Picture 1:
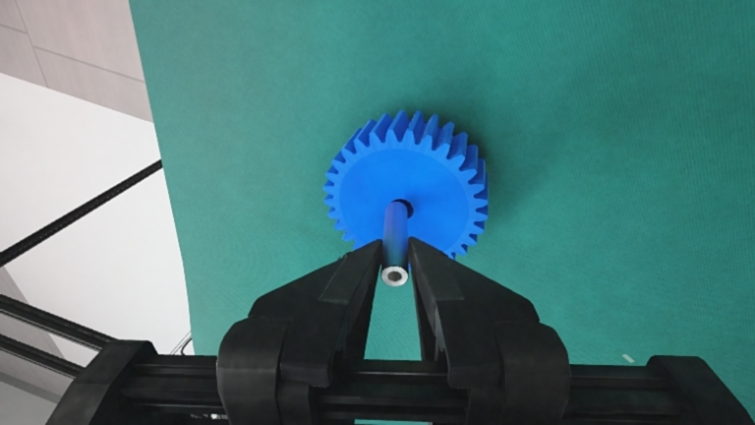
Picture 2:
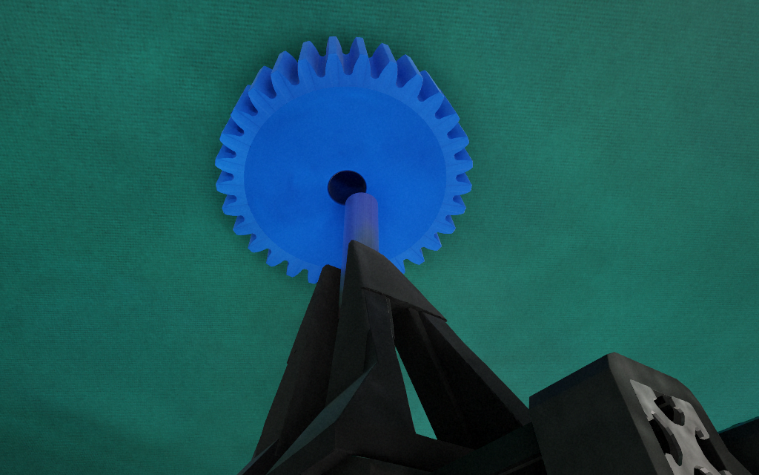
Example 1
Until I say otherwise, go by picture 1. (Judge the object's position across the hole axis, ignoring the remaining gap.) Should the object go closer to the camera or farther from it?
Farther
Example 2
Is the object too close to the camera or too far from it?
Too close
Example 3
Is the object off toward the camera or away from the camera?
toward the camera
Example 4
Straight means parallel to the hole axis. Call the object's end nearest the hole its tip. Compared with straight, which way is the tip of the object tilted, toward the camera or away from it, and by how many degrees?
Away from the camera, 6°
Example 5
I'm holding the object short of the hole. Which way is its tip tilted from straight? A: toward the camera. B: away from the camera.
B
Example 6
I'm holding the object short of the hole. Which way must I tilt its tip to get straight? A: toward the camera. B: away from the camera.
A
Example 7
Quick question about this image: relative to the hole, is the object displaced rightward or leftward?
It's displaced leftward.
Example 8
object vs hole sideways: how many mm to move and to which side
2.4 mm, right
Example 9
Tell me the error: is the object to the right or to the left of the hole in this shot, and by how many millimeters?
To the left, 2.4 millimeters
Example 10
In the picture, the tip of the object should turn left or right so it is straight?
right
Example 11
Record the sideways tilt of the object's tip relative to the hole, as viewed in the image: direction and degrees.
Left, 10°
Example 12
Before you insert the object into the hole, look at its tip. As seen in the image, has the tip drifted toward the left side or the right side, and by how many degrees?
The left side, 10 degrees
